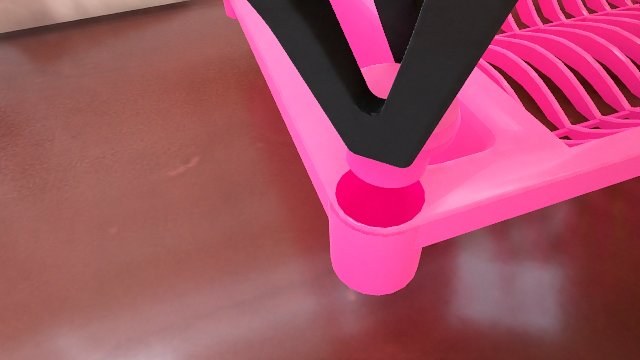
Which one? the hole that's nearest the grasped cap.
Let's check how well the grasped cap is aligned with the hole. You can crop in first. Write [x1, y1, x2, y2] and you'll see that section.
[320, 100, 480, 260]
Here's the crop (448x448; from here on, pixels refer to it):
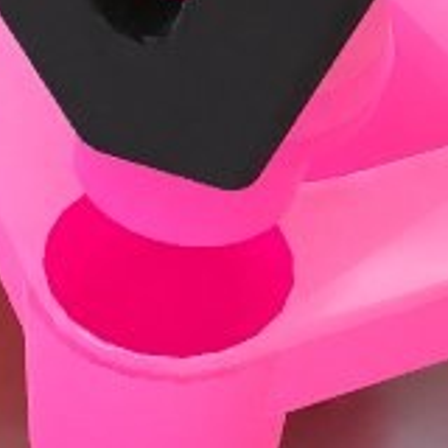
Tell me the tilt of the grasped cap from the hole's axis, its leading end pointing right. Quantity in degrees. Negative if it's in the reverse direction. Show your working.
Leading end at (185, 157)
10 mm back along its center line: (203, 80)
If it were straight, that would be at (193, 76)
The difference has a component of 9.7 px right
At about 11.3 px/mm, that's 9.7 / 11.3 = 0.9 mm
Its top leans asin(0.9 / 10) = 5° that way, so its leading end points left
Final answer: -5
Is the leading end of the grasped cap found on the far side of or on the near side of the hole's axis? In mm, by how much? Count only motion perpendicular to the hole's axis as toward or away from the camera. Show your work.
Leading end at (185, 157), hole at (167, 259)
Gap along the axis ≈ 7.2 mm
Pushed straight in, it lands at (180, 210)
Its miss has a component of 50.4 px to the far side
Scale that way ≈ 7.37 px/mm
Offset = 50.4 / 7.37 = 6.8 mm
Final answer: Far side, 6.8 mm
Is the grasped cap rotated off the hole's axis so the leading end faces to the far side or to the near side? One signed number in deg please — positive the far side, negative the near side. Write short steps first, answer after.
If it were straight, the grasped cap would be seen about 47° from end-on
It's seen about 45° from end-on
Its top leans 47 - 45 = 2° to the near side, so its leading end points to the far side
Final answer: 2
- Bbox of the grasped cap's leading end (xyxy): [71, 79, 301, 246]
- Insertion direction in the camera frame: [0.04, 0.69, 0.72]
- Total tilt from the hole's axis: 6 degrees
